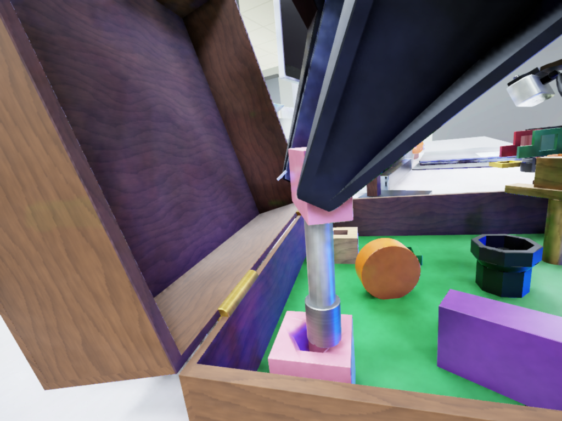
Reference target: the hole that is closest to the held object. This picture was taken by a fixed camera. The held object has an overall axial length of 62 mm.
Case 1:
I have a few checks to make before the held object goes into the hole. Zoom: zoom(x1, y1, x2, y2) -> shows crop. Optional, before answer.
zoom(180, 180, 390, 390)
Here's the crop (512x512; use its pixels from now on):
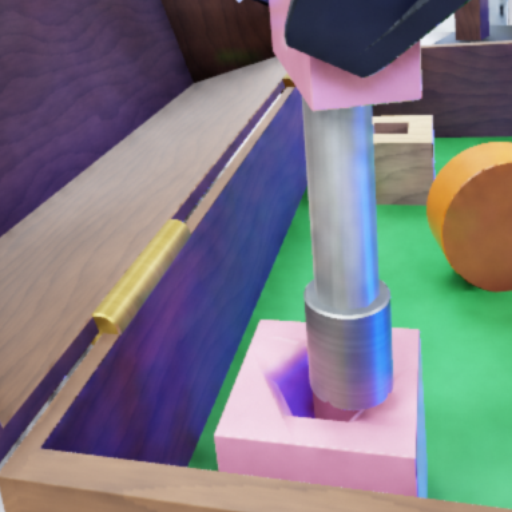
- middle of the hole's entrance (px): [325, 376]
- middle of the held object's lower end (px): [351, 381]
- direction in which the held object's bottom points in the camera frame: [0.08, 0.97, 0.24]
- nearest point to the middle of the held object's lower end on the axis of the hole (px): [324, 364]
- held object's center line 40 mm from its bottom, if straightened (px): [328, 103]
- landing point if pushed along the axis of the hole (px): [352, 394]
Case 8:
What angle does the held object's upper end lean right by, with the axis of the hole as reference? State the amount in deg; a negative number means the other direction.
+1
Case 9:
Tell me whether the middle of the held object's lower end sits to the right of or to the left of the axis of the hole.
right
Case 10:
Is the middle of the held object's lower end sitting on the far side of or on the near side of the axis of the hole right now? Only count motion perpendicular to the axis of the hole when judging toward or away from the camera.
near side
